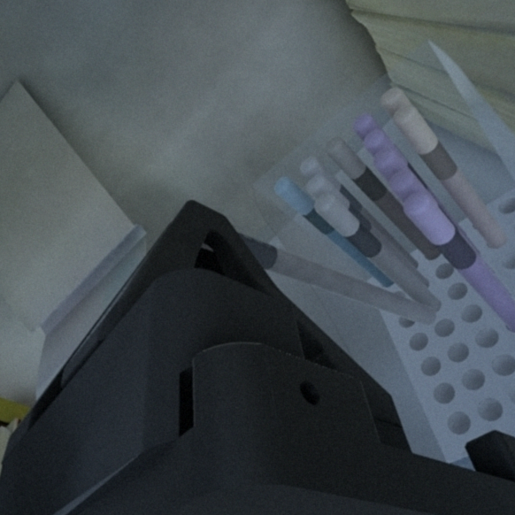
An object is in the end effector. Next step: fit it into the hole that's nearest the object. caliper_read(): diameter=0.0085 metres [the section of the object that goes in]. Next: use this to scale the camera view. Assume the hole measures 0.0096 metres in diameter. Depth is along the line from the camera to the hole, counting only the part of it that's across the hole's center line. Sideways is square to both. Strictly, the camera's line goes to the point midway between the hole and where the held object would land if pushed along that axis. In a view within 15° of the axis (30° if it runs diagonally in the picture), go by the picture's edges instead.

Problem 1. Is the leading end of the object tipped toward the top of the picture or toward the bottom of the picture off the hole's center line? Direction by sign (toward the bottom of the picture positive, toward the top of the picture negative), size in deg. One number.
-13
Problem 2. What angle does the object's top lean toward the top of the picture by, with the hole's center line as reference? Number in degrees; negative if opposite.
-13
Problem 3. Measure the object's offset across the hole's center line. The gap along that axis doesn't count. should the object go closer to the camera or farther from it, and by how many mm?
closer to the camera, 2.2 mm
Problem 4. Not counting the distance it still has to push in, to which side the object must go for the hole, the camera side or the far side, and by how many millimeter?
To the camera side, 2.2 mm.
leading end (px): [429, 316]
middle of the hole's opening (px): [443, 327]
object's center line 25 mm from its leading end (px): [396, 304]
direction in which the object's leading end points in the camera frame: [0.80, 0.29, 0.53]
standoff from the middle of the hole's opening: 10.8 mm
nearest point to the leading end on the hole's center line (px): [433, 318]
